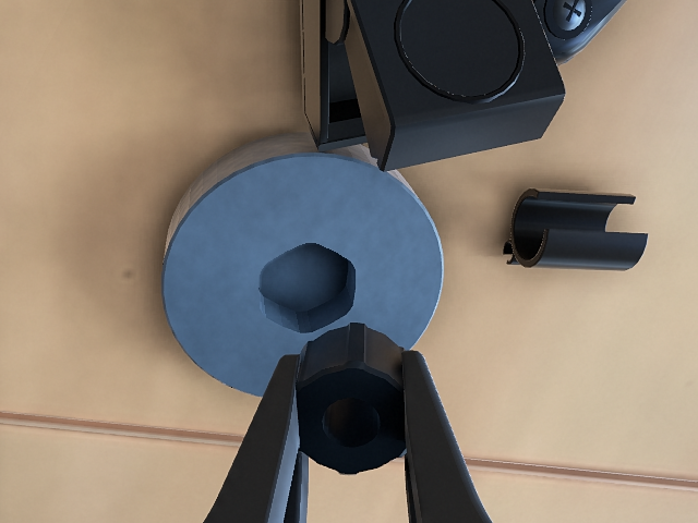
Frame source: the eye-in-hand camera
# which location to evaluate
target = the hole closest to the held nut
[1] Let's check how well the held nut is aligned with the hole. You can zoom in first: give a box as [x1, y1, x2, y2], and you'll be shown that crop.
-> [190, 160, 480, 450]
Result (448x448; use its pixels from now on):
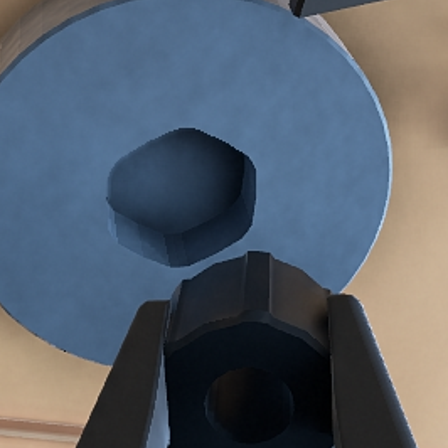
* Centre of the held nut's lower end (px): (253, 329)
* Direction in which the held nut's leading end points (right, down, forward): [0.03, -0.35, 0.94]
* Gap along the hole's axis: 30.9 mm
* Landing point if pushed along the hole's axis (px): (214, 200)

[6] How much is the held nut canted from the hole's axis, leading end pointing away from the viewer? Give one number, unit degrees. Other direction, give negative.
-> +10

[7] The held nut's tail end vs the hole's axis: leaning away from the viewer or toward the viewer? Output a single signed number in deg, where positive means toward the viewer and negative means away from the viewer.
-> +10

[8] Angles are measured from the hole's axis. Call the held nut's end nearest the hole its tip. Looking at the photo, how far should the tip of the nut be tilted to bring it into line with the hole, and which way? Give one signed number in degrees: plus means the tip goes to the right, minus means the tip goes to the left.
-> -10°

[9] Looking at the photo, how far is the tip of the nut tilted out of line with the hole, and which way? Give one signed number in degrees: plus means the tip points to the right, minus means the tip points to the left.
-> 10°

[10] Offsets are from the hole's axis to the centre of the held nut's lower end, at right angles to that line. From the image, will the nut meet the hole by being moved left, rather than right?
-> Yes

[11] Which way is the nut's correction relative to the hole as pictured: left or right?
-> Left

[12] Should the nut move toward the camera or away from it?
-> toward

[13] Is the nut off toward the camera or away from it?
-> away
